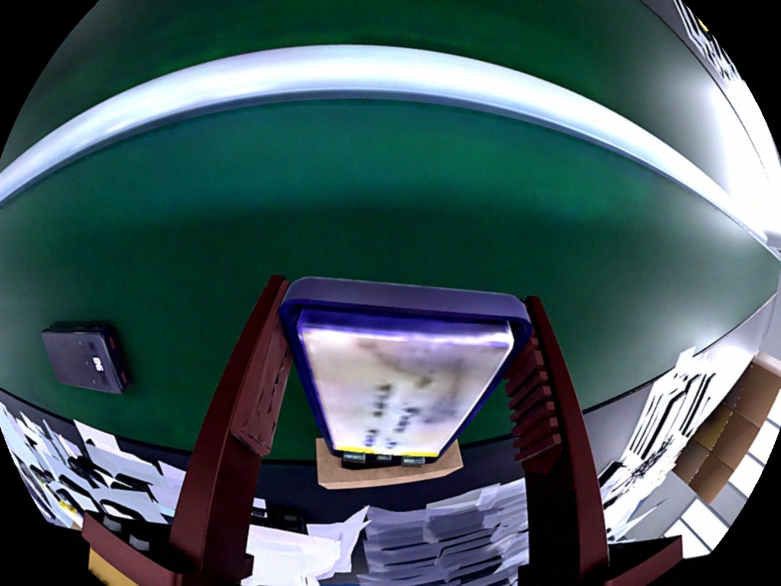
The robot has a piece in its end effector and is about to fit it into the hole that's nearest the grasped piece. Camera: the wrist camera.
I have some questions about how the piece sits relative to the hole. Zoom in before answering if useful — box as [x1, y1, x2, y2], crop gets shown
[240, 280, 500, 540]
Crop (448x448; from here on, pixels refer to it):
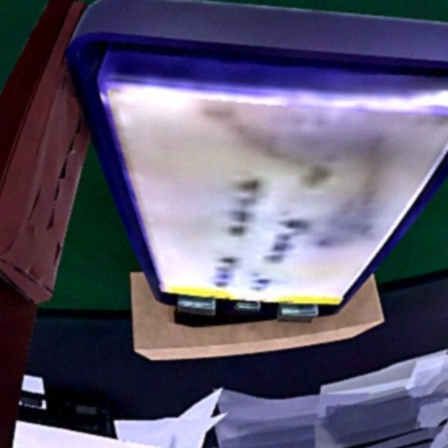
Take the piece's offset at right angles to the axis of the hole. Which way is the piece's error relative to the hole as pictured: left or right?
Left
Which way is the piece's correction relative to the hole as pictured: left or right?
Right
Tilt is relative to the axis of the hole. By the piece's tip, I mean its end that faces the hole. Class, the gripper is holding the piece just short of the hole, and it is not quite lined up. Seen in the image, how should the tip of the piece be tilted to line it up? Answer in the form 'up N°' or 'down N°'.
up 4°
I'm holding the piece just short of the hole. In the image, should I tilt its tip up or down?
Up
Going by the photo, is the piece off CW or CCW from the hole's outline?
It's off 11° CW.
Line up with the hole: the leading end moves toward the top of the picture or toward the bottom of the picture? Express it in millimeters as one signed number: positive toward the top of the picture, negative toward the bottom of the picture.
0.9
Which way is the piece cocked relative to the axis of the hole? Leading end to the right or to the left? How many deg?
0°
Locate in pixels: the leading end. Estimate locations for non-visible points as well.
x=246, y=304
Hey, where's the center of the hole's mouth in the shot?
x=259, y=302
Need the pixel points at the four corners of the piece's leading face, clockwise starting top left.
x=169, y=282, x=325, y=294, x=325, y=322, x=165, y=311
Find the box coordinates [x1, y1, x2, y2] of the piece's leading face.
[165, 282, 325, 322]
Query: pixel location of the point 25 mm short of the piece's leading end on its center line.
x=250, y=286
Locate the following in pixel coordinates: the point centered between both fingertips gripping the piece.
x=285, y=58
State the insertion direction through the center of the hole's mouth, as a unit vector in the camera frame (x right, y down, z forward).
[-0.07, 0.68, 0.72]
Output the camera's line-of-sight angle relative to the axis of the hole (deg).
11
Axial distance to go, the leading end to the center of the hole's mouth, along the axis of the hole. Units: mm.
Unclear from nearly end-on: roughly 0 to 3 mm. A look from the side would help.
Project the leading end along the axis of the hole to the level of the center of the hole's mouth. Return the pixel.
x=246, y=305
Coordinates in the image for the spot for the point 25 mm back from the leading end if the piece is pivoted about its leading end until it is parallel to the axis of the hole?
x=250, y=291
